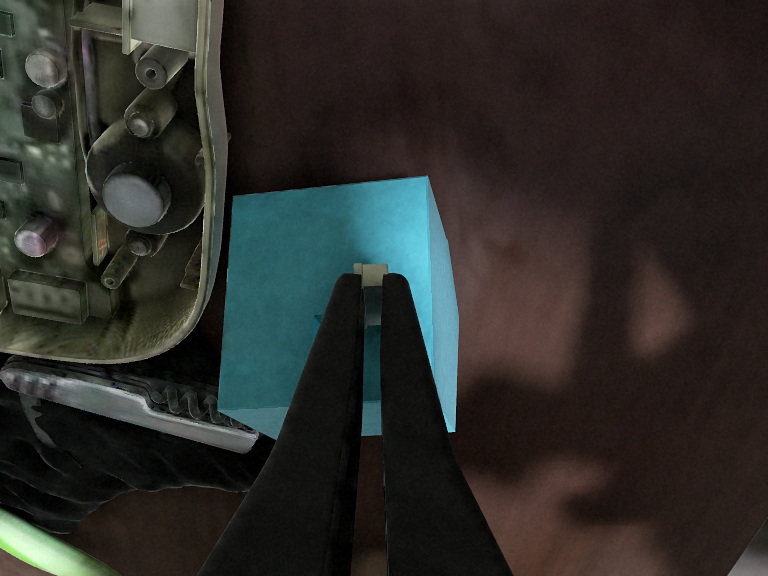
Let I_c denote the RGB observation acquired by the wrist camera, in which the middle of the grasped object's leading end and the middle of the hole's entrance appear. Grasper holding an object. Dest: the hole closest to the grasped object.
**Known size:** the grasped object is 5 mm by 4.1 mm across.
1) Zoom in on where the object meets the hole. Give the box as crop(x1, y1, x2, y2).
crop(280, 200, 530, 450)
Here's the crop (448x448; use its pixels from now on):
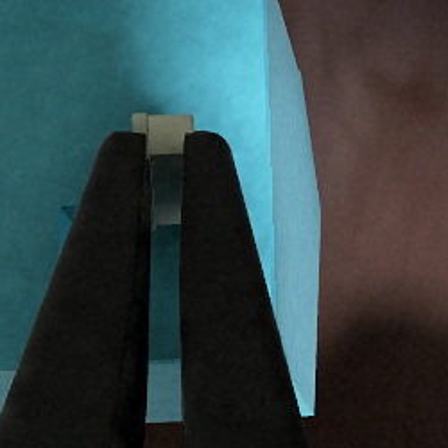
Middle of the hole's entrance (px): [104, 244]
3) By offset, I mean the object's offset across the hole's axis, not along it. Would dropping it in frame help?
No
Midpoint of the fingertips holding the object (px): [167, 165]
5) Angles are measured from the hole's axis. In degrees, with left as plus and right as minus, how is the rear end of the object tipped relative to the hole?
-11°
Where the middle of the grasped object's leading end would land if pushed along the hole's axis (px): [195, 250]
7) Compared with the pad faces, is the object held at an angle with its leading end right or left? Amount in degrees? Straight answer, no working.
0°
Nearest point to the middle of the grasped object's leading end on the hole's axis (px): [68, 202]
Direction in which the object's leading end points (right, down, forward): [0.00, 0.37, 0.93]
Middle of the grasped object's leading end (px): [168, 209]
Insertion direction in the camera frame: [0.20, 0.35, 0.92]
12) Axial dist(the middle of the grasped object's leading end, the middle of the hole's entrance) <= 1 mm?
No
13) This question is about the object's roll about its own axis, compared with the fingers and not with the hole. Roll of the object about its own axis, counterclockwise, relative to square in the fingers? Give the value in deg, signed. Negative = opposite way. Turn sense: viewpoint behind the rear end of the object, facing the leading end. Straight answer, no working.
4
